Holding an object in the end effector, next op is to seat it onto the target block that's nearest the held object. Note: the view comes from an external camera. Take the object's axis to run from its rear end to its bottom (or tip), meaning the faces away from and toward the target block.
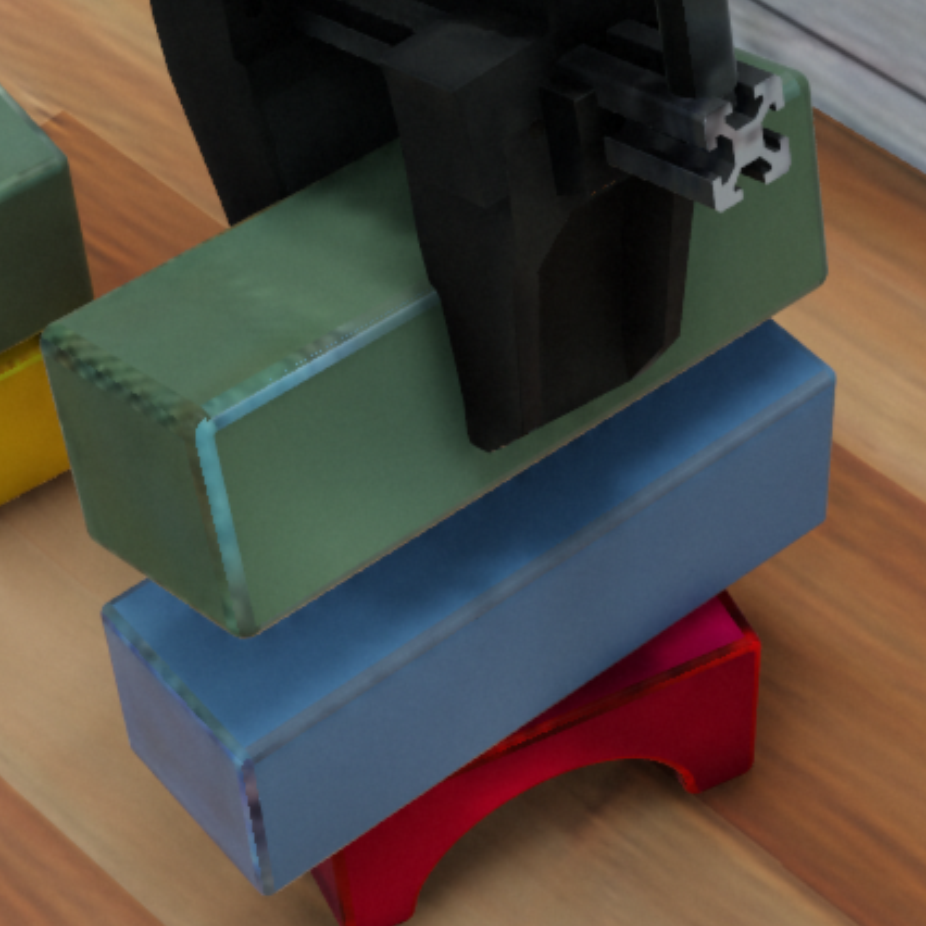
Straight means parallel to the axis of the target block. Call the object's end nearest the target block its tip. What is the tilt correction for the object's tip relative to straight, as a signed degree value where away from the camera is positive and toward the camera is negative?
+15.3°
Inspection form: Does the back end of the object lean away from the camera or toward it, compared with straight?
The back end leans 15.3° away from the camera.
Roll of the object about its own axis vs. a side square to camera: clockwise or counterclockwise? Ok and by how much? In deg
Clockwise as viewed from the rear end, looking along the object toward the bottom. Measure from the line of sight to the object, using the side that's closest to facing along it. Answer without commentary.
Counterclockwise, 34.2 deg
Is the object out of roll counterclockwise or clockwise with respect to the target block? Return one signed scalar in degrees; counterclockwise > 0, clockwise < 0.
2.2
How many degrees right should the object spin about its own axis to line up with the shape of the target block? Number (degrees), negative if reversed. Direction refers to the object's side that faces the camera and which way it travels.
-2.2
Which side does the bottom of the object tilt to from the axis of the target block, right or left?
Right
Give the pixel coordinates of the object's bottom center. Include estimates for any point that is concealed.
(469, 412)
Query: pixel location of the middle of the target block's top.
(473, 485)
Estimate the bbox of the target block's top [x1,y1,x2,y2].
[92, 235, 838, 769]
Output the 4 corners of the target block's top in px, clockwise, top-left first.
(92, 607), (672, 235), (838, 368), (245, 769)
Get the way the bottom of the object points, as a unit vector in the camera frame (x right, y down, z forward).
[0.17, 0.81, 0.56]
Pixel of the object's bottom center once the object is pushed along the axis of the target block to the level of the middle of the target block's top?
(474, 487)
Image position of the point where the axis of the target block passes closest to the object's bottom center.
(468, 409)
